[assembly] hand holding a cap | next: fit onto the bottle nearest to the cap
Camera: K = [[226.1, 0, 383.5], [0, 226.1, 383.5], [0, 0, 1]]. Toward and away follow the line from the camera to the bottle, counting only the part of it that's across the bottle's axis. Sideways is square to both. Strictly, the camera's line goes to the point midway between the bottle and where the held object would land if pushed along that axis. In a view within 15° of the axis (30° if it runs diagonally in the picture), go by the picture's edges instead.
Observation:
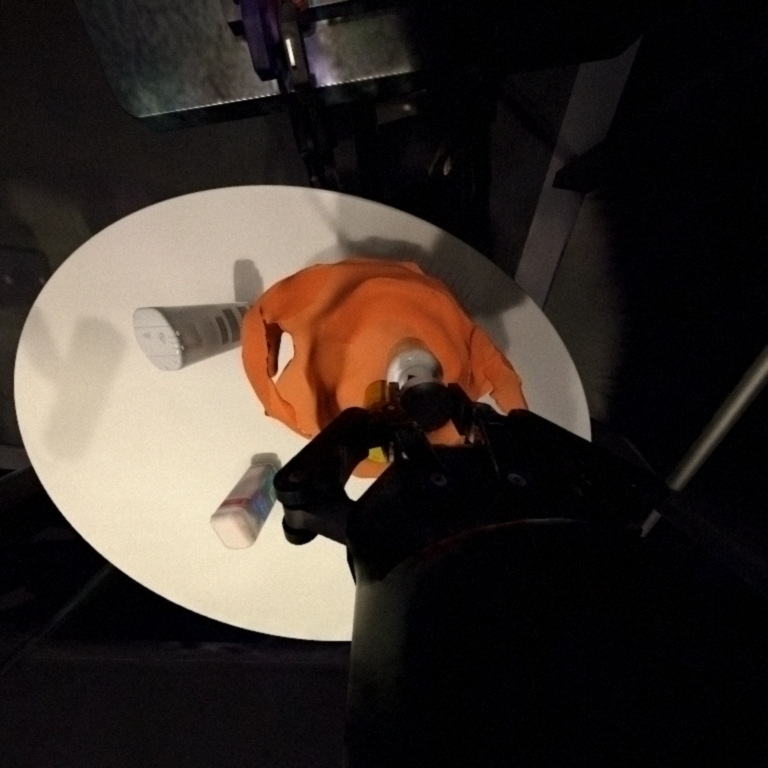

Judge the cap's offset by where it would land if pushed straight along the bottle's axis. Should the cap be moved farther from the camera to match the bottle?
Yes
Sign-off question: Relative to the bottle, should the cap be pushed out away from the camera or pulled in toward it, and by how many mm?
Out away from the camera, 4.3 mm
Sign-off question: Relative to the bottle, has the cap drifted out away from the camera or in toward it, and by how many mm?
In toward the camera, 4.3 mm
